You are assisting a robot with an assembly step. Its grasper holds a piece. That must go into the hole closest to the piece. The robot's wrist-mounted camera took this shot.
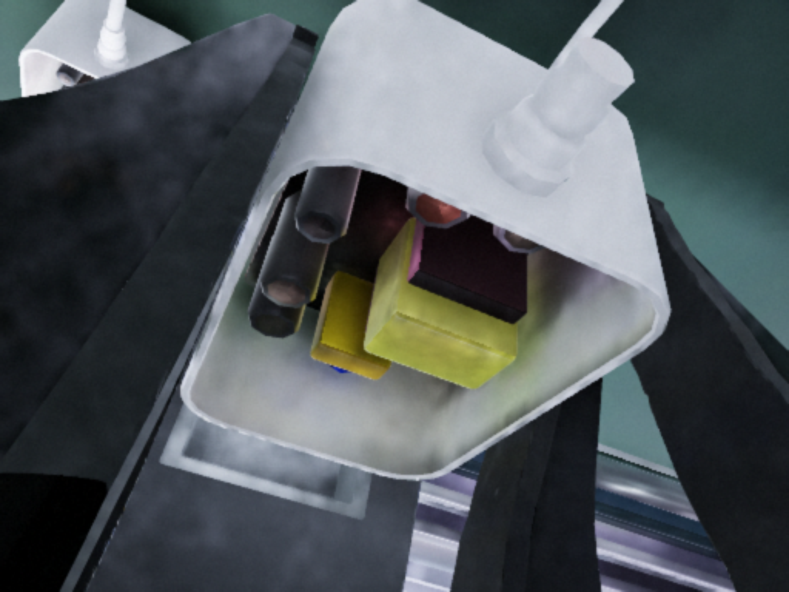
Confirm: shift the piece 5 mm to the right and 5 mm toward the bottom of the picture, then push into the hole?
Not yet. That move goes the wrong way. Tilt the piece's back end 3° to the left and 7° toward the bottom of the picture, pivoting on its leading end. Move the piece 5 mm to the right and 5 mm toward the top of the picture. Then guide it straight in.

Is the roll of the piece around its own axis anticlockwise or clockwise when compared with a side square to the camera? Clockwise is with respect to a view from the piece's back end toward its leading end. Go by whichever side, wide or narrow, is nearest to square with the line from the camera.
Anticlockwise
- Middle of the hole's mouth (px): [286, 419]
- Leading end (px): [322, 372]
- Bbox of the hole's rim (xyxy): [180, 338, 376, 504]
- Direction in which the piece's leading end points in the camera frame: [-0.42, 0.51, 0.75]
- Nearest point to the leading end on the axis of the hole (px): [359, 340]
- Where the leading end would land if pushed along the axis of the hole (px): [258, 444]
